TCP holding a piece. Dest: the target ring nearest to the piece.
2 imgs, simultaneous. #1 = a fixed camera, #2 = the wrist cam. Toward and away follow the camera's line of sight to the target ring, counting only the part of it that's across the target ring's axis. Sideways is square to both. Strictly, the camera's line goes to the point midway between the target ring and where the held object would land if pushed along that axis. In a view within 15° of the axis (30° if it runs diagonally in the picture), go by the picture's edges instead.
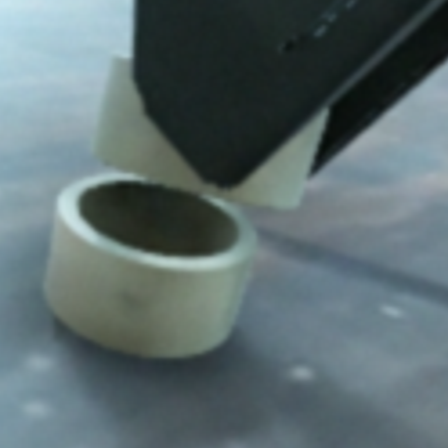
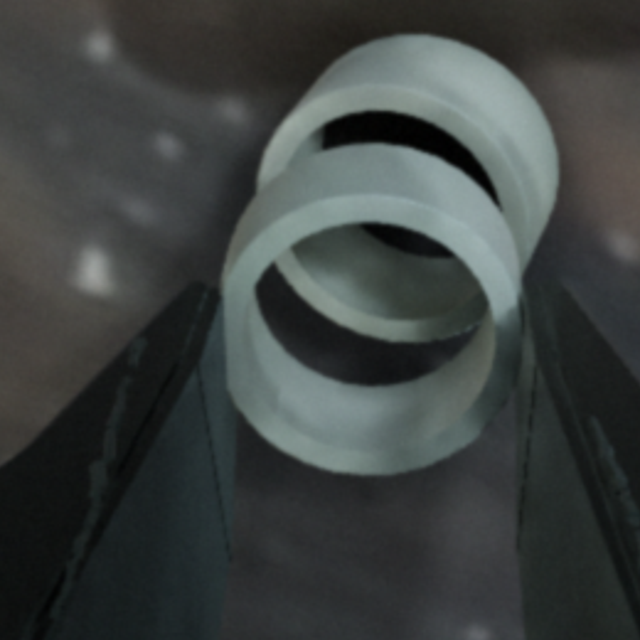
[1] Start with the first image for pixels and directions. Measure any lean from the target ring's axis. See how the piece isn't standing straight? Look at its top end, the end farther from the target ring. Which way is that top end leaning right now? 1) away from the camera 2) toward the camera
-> 1
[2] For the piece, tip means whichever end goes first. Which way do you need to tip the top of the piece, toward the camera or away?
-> toward
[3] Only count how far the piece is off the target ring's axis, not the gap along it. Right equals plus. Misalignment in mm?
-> 2 mm
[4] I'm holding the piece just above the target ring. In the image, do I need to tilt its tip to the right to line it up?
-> Yes
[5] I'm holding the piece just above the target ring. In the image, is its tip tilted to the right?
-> No
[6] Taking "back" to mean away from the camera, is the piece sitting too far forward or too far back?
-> too far forward
